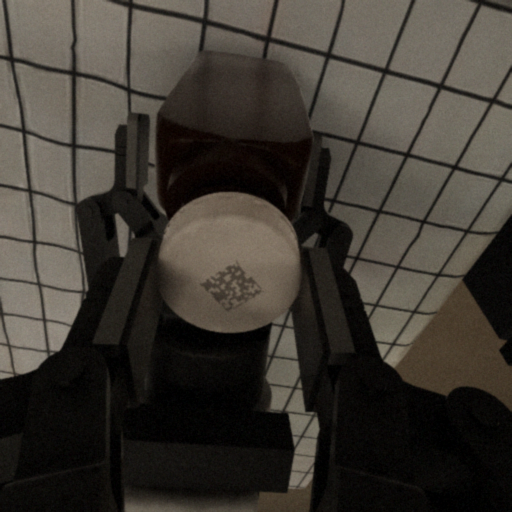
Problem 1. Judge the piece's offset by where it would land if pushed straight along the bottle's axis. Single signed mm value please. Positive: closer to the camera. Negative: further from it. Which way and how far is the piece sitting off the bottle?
7
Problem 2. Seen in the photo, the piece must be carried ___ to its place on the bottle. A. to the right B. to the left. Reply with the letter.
B
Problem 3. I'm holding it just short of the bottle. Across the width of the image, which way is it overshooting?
To the right.
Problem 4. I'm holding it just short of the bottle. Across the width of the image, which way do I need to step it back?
To the left.
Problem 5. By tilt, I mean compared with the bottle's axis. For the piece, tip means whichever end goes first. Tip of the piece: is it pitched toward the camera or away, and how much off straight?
Away, 3.8°
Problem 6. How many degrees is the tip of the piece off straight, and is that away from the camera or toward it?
3.8°, away from the camera
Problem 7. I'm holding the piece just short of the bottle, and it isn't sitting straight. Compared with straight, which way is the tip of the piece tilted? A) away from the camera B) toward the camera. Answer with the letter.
A
